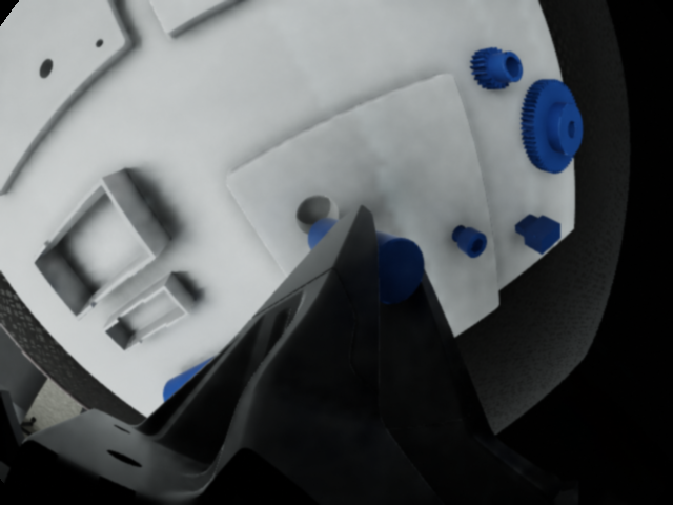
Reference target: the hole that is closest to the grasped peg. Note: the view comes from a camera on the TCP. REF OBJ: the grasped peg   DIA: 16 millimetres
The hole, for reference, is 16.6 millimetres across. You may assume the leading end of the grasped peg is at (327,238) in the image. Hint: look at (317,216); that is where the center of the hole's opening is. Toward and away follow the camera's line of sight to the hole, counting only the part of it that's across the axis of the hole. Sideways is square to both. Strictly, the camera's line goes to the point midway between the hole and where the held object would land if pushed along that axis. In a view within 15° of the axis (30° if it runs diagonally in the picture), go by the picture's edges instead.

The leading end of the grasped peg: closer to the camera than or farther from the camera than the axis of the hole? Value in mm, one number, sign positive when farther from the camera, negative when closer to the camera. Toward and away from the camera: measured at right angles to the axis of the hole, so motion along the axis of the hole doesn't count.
7.5
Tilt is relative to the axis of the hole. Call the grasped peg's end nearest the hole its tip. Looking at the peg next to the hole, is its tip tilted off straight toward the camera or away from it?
Its tip is tilted off away from the camera.
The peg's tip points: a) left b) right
a
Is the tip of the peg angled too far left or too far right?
Too far left
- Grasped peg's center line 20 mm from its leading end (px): (348,247)
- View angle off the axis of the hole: 20.6°
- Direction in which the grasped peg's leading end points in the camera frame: [-0.36, -0.21, 0.91]
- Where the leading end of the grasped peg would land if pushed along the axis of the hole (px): (323,232)
